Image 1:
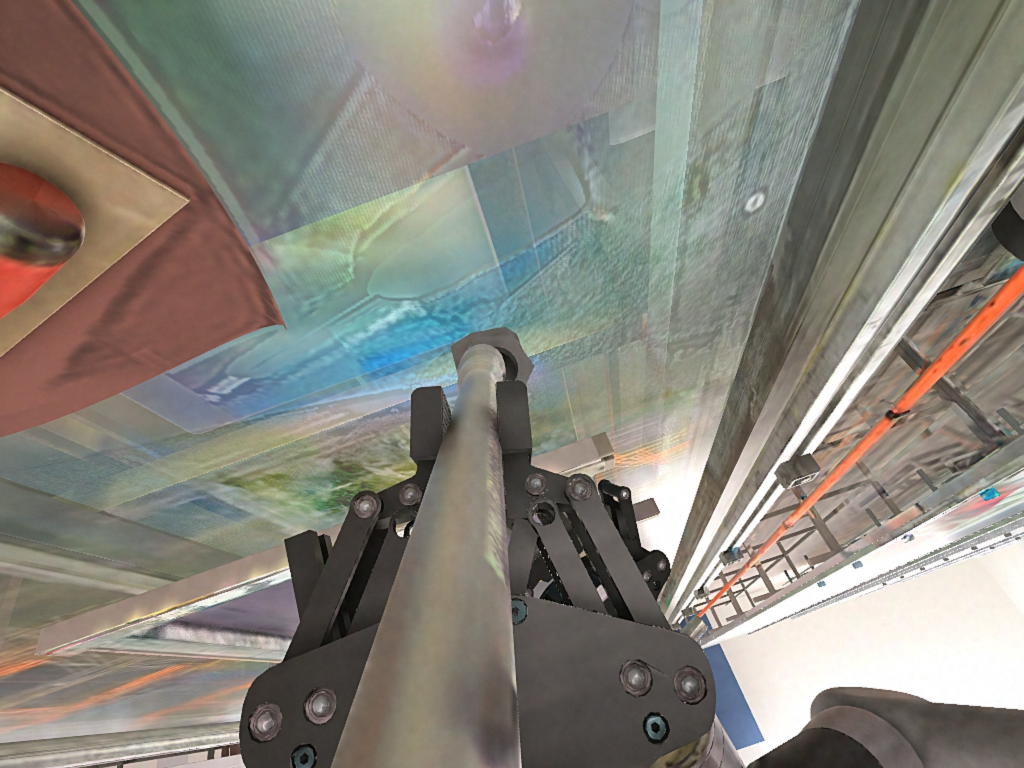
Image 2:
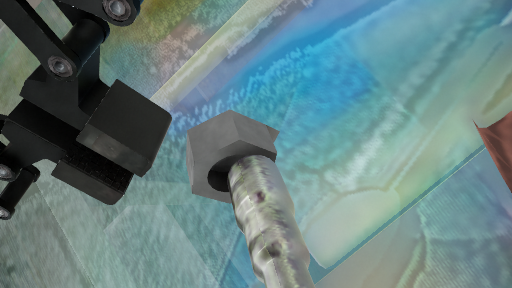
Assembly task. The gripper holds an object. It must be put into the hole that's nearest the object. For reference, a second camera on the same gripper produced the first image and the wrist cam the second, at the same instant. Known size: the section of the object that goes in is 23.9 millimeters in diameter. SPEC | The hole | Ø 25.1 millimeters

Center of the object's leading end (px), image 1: x=482, y=365
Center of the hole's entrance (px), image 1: x=495, y=368
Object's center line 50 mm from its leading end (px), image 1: x=480, y=381
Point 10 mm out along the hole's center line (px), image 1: x=496, y=365
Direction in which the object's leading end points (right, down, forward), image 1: [-0.04, -0.19, 0.98]
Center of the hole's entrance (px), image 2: x=234, y=174
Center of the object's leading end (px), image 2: x=253, y=177
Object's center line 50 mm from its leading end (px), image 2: x=277, y=251
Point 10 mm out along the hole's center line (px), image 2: x=239, y=190
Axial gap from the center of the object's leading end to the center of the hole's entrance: 6 mm
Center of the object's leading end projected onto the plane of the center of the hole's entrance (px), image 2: x=250, y=168
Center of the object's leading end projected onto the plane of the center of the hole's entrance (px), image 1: x=482, y=367
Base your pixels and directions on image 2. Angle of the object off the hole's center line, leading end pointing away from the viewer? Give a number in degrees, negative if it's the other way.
+18
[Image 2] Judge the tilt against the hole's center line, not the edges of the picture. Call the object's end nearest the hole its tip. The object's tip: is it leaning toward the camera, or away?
away
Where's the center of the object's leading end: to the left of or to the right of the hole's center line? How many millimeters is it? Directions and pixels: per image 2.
Right, 8 mm
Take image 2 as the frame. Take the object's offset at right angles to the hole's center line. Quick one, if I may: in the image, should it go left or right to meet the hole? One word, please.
left
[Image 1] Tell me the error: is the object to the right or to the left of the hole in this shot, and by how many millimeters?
To the left, 8 millimeters
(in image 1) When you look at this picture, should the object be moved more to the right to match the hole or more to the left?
right
